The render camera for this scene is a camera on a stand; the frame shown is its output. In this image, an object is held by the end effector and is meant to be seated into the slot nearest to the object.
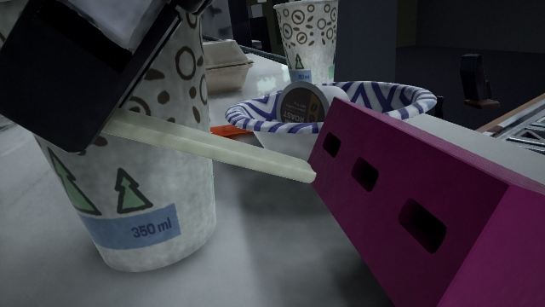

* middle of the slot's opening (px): (364, 173)
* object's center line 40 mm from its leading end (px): (172, 135)
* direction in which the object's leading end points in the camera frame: [0.93, 0.26, 0.28]
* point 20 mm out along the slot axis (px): (305, 156)
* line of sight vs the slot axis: 58°
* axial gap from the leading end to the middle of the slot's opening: 17 mm
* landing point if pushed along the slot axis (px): (361, 186)
